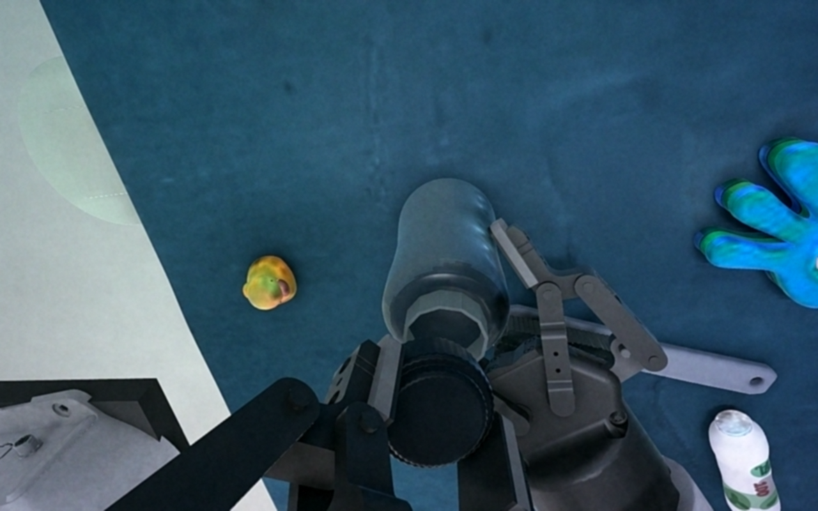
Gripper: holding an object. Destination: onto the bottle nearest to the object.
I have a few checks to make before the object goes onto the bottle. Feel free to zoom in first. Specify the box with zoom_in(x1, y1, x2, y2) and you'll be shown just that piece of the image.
zoom_in(300, 240, 550, 490)
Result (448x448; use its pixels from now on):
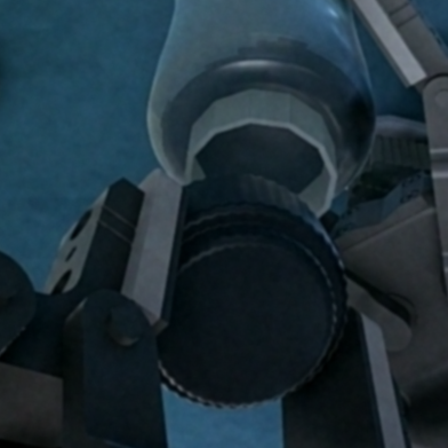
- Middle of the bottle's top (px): [258, 181]
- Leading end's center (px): [228, 269]
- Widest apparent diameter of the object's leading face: 207 px
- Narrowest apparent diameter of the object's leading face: 189 px
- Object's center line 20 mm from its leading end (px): [242, 324]
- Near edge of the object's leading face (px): [228, 171]
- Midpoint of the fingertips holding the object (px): [236, 294]
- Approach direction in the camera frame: [0.09, -0.47, 0.88]
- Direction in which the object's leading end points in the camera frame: [-0.08, -0.18, 0.98]
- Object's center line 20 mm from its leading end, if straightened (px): [222, 352]
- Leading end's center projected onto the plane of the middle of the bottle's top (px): [235, 179]

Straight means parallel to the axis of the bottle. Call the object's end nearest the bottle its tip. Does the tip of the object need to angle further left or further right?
Further right

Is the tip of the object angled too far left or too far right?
Too far left

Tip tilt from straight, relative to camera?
18° away from the camera.

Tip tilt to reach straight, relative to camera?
18° toward the camera.
